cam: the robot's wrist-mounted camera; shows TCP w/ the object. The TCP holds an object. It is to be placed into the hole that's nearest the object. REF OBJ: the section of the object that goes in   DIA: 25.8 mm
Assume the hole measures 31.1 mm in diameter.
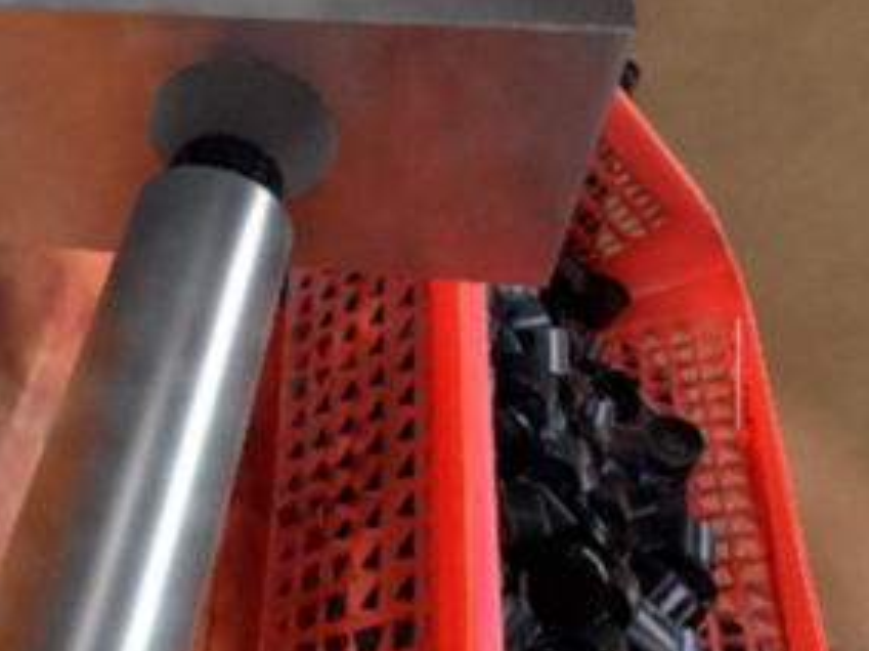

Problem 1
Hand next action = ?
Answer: Swing the object's tail end 4 degrees right and 4 degrees toward the camera, pivoting on its leading end. Move the object 5 mm toward the camera. Then slide it straight in.
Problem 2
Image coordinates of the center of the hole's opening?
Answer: (240, 137)
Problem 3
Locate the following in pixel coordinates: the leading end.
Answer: (229, 170)
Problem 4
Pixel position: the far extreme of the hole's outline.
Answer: (226, 202)
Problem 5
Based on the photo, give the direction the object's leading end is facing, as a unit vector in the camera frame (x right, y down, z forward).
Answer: [0.24, -0.81, 0.53]
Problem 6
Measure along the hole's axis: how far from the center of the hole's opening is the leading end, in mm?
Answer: 3 mm
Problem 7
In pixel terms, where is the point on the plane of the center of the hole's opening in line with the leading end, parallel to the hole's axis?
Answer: (231, 158)
